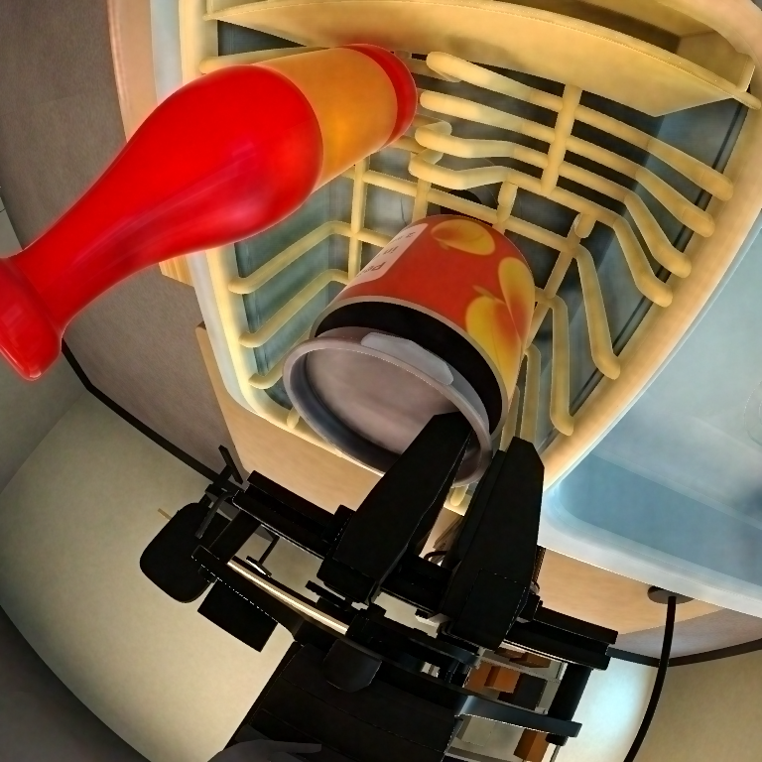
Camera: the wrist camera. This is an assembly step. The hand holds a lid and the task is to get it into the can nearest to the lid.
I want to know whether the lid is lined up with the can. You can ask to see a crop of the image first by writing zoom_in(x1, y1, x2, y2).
zoom_in(250, 120, 620, 490)
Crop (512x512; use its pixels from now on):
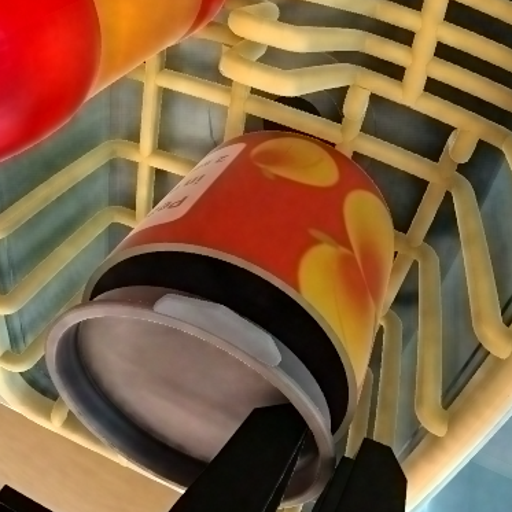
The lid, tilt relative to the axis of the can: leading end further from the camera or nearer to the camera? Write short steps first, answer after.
If it were straight, the lid would be seen about 55° from end-on
It's seen about 59° from end-on
Its back end leans 59 - 55 = 4° further from the camera, so its leading end points nearer to the camera
=> Nearer
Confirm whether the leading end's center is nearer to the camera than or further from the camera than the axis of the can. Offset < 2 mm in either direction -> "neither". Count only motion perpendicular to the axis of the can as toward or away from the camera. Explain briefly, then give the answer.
Leading end at (196, 392), can at (209, 369)
Gap along the axis ≈ 4.2 mm
Pushed straight in, it lands at (204, 378)
Its miss has a component of 10.5 px further from the camera
Scale that way ≈ 2.8 px/mm
Offset = 10.5 / 2.8 = 3.8 mm
=> Further
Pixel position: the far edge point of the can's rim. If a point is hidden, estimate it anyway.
(174, 431)
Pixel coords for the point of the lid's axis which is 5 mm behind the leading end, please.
(186, 410)
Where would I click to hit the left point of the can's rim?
(88, 300)
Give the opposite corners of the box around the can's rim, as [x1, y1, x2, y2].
[87, 251, 348, 458]
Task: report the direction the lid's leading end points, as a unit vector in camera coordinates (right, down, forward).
[0.43, -0.72, 0.55]
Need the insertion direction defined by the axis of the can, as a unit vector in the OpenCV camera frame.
[0.43, -0.68, 0.60]
